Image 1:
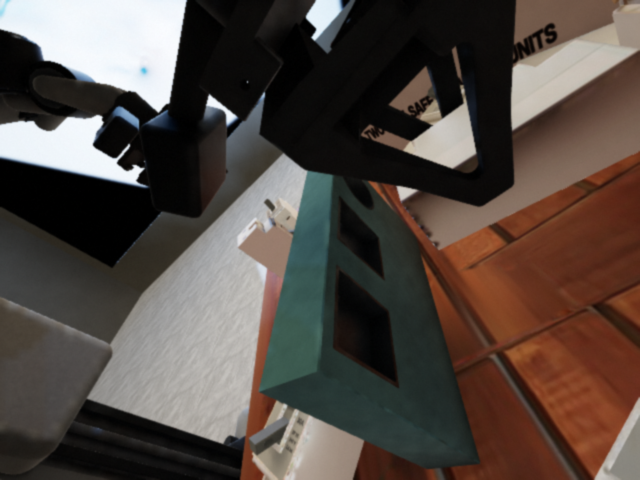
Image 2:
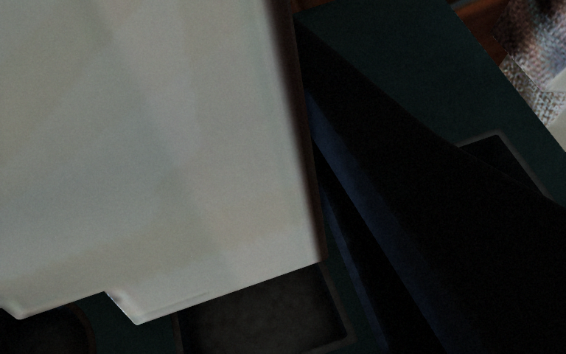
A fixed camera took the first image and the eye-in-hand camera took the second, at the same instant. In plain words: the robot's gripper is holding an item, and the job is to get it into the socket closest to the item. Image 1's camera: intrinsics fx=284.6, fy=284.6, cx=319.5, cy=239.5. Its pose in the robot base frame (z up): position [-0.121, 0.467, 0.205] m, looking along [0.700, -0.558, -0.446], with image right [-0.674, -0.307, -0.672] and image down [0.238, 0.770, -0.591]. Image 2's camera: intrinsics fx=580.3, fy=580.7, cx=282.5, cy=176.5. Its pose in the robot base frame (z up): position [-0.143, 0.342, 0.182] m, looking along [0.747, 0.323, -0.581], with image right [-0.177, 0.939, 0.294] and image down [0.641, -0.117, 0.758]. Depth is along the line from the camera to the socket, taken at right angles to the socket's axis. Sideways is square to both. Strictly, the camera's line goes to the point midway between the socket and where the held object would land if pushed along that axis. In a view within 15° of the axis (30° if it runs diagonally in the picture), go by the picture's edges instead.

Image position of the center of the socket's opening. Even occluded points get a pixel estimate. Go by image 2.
(247, 289)
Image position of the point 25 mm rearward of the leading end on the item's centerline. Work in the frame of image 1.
(463, 179)
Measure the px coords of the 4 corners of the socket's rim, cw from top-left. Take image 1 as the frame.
(340, 198), (377, 236), (382, 278), (339, 238)
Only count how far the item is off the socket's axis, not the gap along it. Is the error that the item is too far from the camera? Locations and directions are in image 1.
Yes
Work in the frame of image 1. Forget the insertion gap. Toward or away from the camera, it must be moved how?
Toward the camera
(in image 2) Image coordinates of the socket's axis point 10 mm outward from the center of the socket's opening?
(238, 270)
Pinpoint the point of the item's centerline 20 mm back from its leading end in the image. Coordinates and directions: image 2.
(181, 145)
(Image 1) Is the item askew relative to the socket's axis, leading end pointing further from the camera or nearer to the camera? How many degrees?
0.0 deg
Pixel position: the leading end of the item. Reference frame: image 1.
(413, 209)
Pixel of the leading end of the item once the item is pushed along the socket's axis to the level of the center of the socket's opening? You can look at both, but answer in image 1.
(363, 238)
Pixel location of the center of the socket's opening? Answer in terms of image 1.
(361, 237)
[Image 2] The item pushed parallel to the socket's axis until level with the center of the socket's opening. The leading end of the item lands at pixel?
(244, 283)
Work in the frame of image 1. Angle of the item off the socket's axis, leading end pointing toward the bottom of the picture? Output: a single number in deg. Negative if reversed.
-0.2
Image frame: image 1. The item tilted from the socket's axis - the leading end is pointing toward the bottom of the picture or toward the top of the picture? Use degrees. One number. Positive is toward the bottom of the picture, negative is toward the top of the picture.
-0.2
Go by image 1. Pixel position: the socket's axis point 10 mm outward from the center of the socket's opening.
(376, 227)
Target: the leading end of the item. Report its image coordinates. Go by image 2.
(212, 213)
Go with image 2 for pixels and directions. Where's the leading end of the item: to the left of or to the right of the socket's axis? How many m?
0.0001 m left
